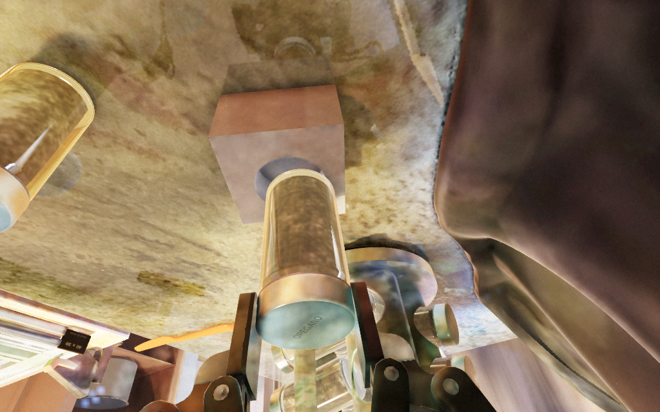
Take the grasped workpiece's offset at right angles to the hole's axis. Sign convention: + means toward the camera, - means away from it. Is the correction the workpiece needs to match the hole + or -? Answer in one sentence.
The correction is +.

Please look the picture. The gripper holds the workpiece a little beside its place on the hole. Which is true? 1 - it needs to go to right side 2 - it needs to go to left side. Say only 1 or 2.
2

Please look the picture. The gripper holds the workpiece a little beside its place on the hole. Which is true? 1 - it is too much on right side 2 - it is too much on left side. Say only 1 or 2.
1

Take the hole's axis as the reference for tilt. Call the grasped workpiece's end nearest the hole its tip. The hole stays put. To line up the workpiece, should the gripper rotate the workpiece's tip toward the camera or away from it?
Rotate the tip 6° toward the camera.
